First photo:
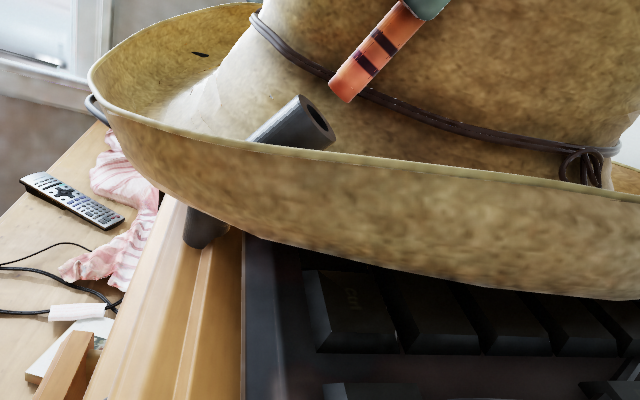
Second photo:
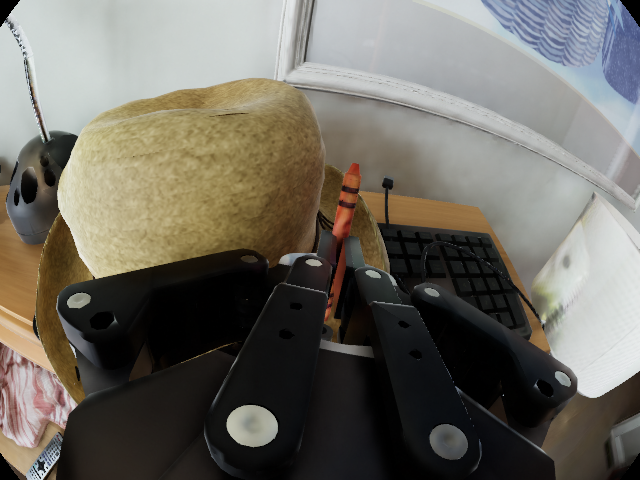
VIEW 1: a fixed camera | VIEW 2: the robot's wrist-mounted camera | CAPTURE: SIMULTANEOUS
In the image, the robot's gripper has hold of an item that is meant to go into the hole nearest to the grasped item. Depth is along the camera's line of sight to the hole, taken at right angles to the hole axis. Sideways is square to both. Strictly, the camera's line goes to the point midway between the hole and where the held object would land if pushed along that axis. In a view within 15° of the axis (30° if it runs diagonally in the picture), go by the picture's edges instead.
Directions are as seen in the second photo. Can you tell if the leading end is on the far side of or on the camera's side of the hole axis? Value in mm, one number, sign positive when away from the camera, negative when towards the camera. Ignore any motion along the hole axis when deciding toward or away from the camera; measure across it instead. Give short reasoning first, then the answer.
The second photo: leading end at (321, 318), hole at (319, 329)
The first photo: leading end at (337, 93), hole at (317, 117)
Let g be the gap along the axis, d the offset away from the second photo's camera, and s the offset to the right in the second photo
s ≈ -0.1 mm
In the second photo it looks 6.3 mm out along the axis: 0.86 g + 0.51 d = 6.3
In the first photo it looks -1.6 mm across the axis (down is positive): 0.99 d + 0.15 s = -1.6
Solving: g = 8.3 mm, d = -1.6 mm
So: -1.6
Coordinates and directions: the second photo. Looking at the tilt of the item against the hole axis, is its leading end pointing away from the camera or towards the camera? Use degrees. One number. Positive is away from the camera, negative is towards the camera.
+8
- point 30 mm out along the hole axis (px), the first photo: (409, 42)
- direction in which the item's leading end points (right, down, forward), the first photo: [-0.66, 0.65, 0.38]
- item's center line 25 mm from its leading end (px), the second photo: (330, 277)
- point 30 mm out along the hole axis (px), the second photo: (329, 279)
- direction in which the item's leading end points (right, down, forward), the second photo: [-0.18, 0.92, 0.34]
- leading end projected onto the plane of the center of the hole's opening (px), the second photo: (318, 330)
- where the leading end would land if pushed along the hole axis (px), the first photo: (314, 113)
